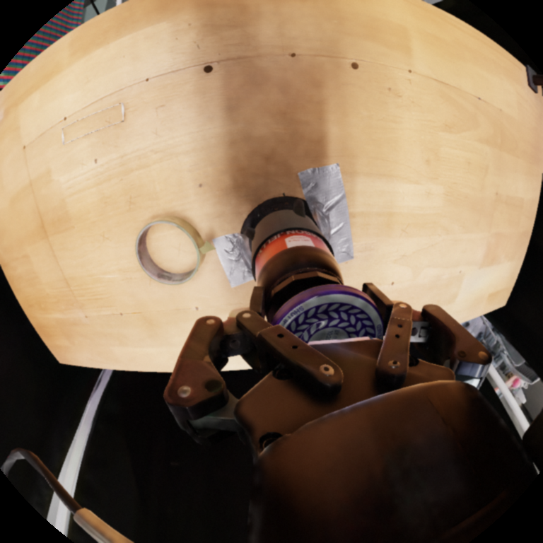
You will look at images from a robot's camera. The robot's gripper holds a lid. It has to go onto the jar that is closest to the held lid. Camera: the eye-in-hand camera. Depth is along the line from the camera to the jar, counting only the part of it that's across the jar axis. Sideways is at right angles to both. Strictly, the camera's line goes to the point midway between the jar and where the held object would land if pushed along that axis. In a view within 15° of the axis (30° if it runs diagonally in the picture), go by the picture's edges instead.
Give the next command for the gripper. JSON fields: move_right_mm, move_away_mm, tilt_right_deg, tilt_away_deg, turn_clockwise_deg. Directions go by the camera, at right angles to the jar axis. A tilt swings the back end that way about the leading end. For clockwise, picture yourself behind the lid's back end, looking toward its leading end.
{"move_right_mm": -5.3, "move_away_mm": 6.3, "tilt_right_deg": 0, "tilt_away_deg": 11, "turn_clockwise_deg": 0}
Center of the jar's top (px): [309, 313]
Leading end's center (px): [326, 338]
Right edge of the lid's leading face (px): [380, 317]
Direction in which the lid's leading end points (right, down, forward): [0.00, -0.33, 0.95]
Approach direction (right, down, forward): [-0.07, -0.49, 0.87]
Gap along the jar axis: 31.8 mm
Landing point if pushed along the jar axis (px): [314, 304]
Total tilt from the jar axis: 11°
